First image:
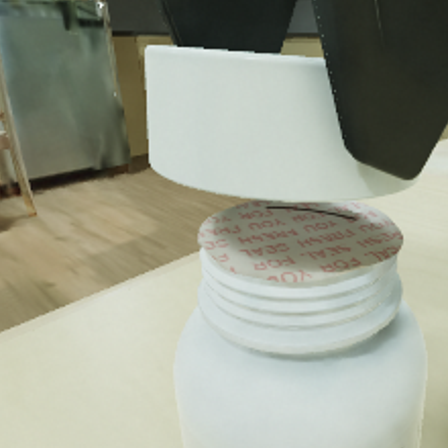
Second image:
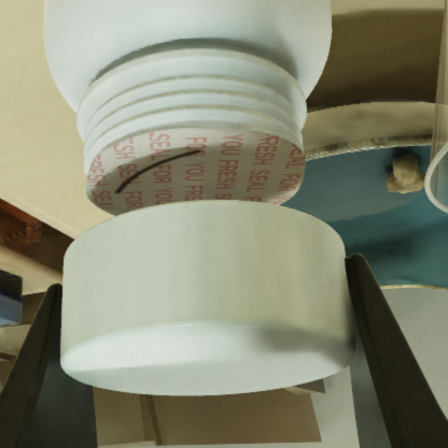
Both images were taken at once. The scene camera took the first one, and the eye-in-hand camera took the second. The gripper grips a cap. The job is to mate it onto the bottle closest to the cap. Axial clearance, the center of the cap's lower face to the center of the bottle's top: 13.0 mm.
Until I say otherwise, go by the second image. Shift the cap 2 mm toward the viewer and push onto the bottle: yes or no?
No. Tilt the cap's rear end 5° away from the viewer, pivoting on its leading end. Then make that move, and slide it straight on.

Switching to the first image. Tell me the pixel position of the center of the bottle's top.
(299, 228)

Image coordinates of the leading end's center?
(289, 161)

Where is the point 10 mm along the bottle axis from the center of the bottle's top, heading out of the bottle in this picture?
(298, 176)

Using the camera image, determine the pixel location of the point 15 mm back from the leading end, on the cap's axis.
(294, 69)

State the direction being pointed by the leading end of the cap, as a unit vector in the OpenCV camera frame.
[-0.08, 0.95, 0.31]

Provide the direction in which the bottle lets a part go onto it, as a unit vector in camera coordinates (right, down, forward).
[-0.01, 0.94, 0.35]

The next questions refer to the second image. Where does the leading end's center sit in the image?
(203, 264)

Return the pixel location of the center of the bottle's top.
(196, 187)

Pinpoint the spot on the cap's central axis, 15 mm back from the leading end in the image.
(207, 355)

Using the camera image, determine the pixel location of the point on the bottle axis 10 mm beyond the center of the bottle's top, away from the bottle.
(199, 244)

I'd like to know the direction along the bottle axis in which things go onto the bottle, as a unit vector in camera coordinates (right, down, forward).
[-0.04, -0.95, 0.32]

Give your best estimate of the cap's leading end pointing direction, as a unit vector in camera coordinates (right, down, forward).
[-0.03, -0.92, 0.40]

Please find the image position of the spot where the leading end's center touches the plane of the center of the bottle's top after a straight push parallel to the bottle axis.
(199, 191)

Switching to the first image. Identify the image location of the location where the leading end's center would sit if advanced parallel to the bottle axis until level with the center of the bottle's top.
(291, 231)

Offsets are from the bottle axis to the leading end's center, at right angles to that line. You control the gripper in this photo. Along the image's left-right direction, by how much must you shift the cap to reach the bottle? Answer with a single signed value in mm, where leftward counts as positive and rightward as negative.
-1 mm

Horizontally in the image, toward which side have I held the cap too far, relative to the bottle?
The left.
